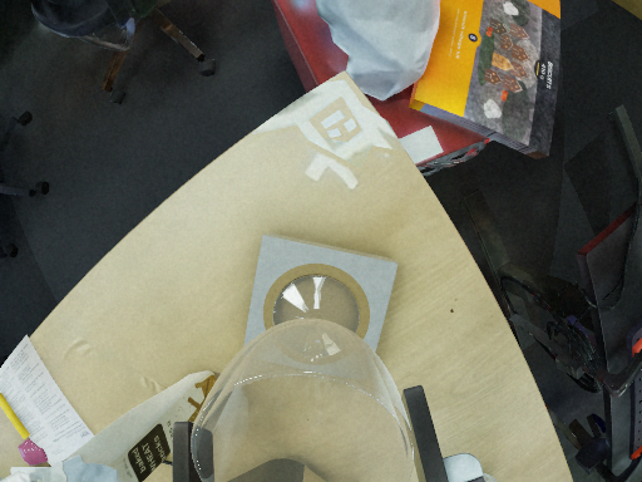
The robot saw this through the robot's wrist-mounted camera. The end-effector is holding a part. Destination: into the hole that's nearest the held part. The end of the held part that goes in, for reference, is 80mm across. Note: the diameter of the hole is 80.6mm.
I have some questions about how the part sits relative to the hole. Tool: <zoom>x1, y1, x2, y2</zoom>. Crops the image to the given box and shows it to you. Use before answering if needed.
<zoom>160, 122, 520, 482</zoom>
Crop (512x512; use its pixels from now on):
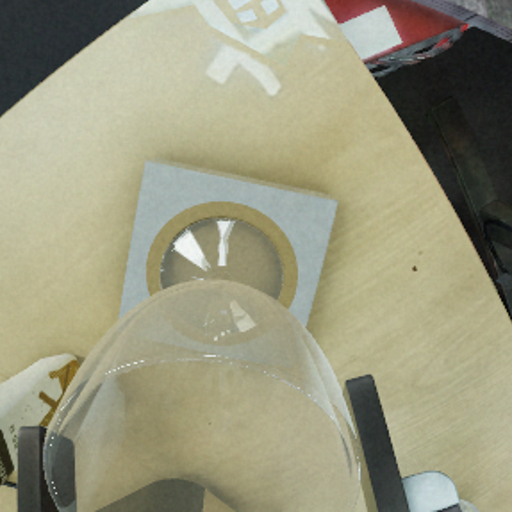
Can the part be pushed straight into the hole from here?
No. Swing the part's back end 3° away from the camera, pivoting on its leading end. Then push it straight in.
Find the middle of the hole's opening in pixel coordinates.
(221,276)
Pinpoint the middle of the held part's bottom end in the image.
(221,278)
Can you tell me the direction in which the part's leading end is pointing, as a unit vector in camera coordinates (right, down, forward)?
[0.01, -0.03, 1.00]
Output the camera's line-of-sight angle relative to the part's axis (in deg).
15°
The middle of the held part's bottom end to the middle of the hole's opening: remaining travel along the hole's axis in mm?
Can't tell exactly at this size: about 0 to 21 mm. A closer look would help.
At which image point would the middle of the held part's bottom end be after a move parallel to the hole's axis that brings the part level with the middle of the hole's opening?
(221,276)
